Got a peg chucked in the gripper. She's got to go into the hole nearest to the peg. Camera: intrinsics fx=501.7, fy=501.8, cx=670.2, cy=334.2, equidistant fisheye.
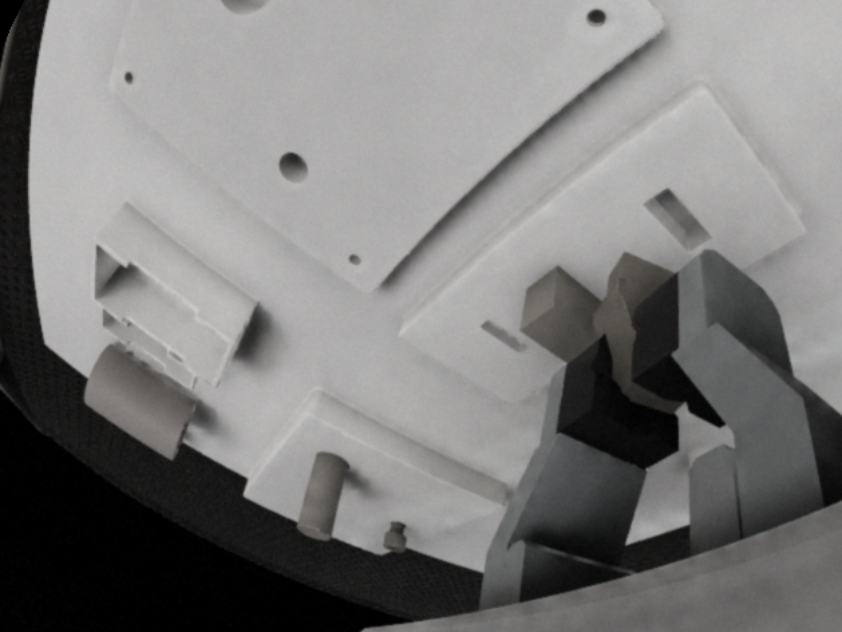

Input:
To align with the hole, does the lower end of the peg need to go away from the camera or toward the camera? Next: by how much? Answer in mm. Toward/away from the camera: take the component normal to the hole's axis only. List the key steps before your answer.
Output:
Leading end at (659,282), hole at (678,222)
Gap along the axis ≈ 31.2 mm
Pushed straight in, it lands at (650,196)
Its miss has a component of 29.7 px toward the camera
Scale that way ≈ 3.42 px/mm
Offset = 29.7 / 3.42 = 8.7 mm
Answer: Away, 8.7 mm
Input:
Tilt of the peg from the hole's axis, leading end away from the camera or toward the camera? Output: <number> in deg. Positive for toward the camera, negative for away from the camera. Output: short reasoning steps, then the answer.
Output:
If it were straight, the peg would be seen about 41° from end-on
It's seen about 41° from end-on
Its back end leans 41 - 41 = 0°
Answer: 0
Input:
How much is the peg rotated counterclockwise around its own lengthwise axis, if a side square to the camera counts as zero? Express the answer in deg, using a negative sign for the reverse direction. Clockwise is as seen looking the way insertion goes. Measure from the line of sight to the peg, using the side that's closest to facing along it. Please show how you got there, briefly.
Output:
Across its leading end, its midline runs from (616,264) to (700,299)
Square to the camera, that would run from (611,282) to (708,282)
So it's rolled about 30° clockwise
Answer: -30
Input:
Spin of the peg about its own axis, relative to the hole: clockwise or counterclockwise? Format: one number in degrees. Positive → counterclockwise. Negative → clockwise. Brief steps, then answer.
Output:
Across its leading end, its midline runs from (616,264) to (700,299)
Matched to the hole, that would run from (629,251) to (687,310)
So it's rolled about 24° counterclockwise
Answer: 24
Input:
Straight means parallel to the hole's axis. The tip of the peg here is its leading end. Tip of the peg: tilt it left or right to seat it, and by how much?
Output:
Left by 4°
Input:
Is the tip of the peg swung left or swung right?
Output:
It's swung right.
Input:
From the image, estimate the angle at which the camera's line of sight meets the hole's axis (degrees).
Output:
35°
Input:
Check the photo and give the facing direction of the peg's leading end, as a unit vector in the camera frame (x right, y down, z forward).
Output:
[-0.02, -0.73, 0.68]
